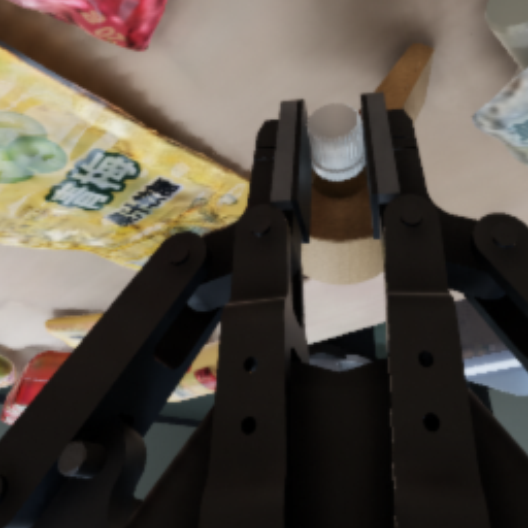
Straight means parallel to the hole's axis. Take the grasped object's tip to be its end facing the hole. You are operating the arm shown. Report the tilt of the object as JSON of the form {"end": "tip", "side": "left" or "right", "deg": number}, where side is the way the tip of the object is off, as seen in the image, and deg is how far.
{"end": "tip", "side": "right", "deg": 4}

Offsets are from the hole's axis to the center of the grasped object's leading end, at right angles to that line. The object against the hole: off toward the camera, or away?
toward the camera

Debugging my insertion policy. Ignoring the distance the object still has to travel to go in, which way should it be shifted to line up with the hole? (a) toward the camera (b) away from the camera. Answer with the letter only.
b
